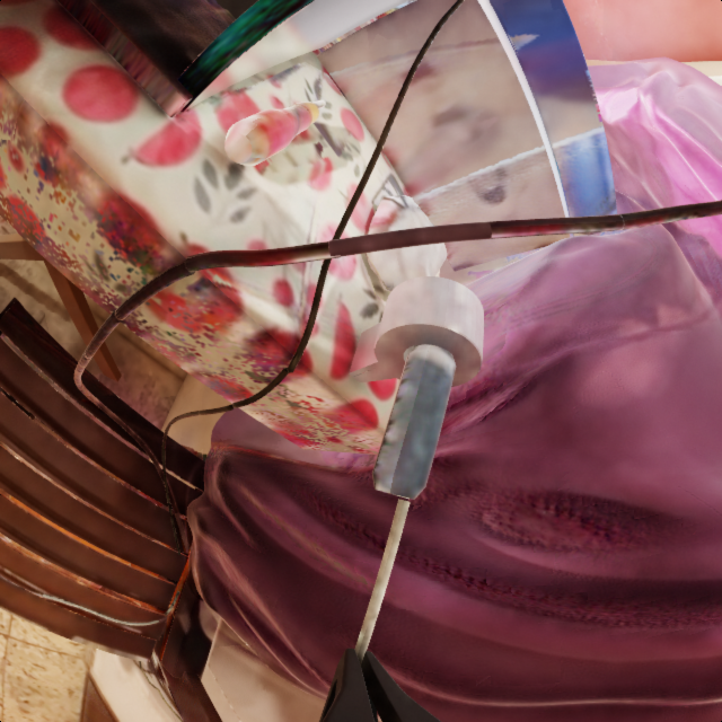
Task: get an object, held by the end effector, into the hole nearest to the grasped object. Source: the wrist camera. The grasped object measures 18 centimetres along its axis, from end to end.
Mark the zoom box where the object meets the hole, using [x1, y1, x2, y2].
[280, 220, 580, 520]
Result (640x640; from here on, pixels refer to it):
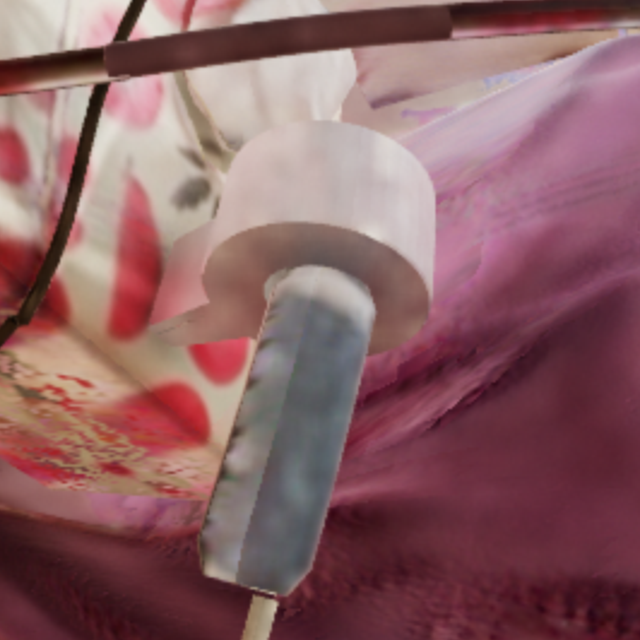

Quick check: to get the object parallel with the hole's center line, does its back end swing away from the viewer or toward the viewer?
Toward

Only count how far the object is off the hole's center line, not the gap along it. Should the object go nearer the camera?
No

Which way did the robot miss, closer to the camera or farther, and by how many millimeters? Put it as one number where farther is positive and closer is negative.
-10.5 mm

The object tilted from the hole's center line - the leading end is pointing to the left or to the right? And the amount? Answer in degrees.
4° right

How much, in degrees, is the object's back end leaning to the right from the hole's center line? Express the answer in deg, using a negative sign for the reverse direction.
-4
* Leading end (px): (328, 282)
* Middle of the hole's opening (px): (314, 298)
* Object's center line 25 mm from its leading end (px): (302, 395)
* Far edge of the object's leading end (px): (326, 301)
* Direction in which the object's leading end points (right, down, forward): [0.28, -0.89, 0.36]
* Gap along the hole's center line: 2.9 mm
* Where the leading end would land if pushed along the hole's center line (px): (330, 271)
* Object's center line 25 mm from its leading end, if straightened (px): (311, 387)
